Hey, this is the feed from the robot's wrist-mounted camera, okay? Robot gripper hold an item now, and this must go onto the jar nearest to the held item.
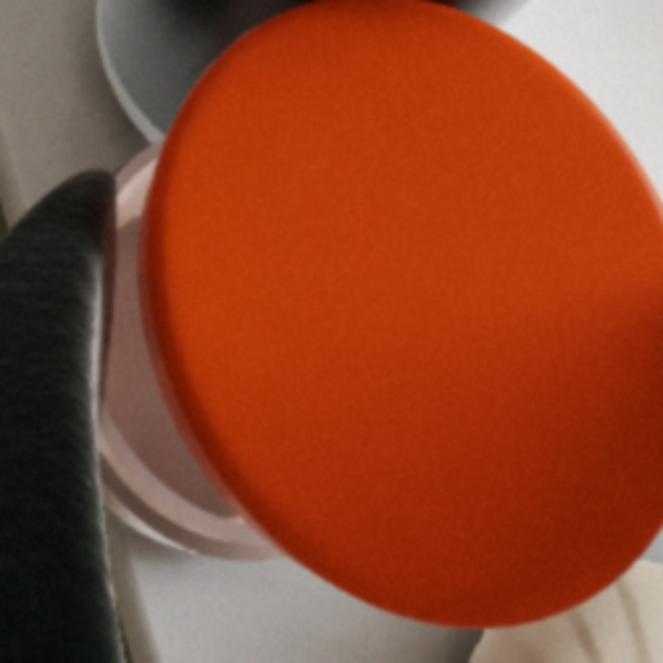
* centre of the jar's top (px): [248, 312]
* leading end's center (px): [377, 280]
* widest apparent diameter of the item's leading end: 589 px
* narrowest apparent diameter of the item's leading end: 467 px
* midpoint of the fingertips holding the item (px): [346, 238]
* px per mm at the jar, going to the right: 7.0

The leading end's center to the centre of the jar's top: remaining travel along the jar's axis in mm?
Unclear from nearly end-on: about 30 to 49 mm. A side view would settle it.
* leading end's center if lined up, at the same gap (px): [306, 268]
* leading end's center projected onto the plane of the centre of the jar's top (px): [305, 322]

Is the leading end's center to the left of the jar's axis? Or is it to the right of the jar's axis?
right

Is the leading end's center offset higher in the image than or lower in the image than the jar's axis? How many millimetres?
lower, 1.2 mm

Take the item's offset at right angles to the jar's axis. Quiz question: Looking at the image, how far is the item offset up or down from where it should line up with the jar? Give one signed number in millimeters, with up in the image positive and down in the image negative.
-1.2 mm

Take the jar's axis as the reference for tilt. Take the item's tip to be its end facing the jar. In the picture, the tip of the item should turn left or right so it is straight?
left

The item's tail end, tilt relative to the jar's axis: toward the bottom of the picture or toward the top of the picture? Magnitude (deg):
down, 3°

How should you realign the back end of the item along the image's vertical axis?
Tilt it up
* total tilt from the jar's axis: 4°
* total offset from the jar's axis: 8.1 mm
